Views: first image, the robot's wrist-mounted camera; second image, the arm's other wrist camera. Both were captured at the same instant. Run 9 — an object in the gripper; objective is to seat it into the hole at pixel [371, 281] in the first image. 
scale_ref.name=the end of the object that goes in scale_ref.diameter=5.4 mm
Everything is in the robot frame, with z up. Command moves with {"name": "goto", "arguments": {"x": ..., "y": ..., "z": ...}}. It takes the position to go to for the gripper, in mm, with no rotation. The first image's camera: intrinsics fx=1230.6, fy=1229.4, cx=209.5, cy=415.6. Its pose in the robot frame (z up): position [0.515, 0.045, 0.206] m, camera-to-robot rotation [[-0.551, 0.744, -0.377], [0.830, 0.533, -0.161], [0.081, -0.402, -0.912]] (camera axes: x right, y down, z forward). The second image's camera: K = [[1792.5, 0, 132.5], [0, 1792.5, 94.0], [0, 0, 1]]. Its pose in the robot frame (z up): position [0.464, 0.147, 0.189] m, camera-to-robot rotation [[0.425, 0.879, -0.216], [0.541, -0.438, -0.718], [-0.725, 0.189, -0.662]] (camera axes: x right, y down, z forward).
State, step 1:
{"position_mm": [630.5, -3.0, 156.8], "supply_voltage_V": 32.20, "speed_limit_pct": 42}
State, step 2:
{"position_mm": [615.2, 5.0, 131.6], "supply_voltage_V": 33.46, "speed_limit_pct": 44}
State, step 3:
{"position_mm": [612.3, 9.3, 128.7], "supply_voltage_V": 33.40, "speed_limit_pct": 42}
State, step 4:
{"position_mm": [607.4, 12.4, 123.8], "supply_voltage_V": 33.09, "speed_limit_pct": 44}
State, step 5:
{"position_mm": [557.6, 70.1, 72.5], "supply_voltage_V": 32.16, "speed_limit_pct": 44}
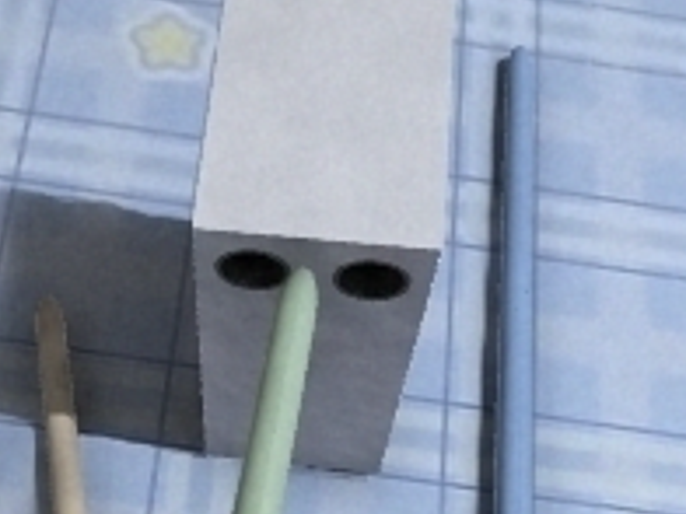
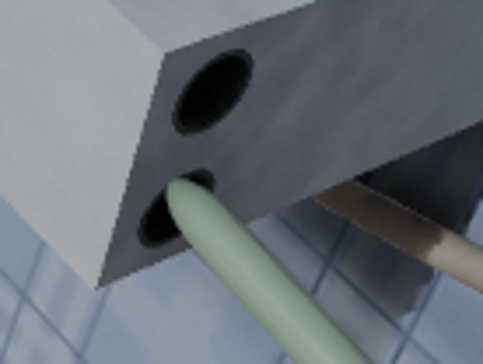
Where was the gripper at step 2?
[615.2, 5.0, 131.6]

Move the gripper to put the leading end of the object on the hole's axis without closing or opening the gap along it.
{"name": "goto", "arguments": {"x": 553.4, "y": 78.4, "z": 69.3}}

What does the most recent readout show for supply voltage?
32.16 V
